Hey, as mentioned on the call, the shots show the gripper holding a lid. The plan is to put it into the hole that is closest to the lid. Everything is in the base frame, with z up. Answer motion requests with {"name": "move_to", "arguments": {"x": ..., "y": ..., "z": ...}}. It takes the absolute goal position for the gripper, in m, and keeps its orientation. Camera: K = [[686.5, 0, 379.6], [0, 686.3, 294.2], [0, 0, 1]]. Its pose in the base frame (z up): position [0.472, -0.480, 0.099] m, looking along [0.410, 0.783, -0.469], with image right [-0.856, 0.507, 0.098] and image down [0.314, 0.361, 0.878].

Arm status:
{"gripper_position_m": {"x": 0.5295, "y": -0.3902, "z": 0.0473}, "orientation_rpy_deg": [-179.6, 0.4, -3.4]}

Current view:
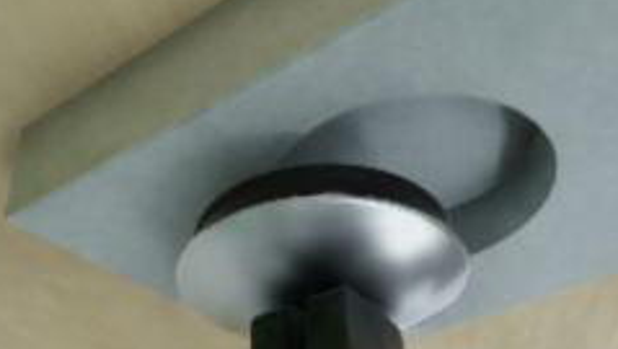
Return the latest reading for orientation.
[-179.6, 0.4, -3.4]
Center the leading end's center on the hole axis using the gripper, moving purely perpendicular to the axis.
{"name": "move_to", "arguments": {"x": 0.5151, "y": -0.3806, "z": 0.0473}}
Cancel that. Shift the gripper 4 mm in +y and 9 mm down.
{"name": "move_to", "arguments": {"x": 0.5295, "y": -0.3862, "z": 0.0383}}
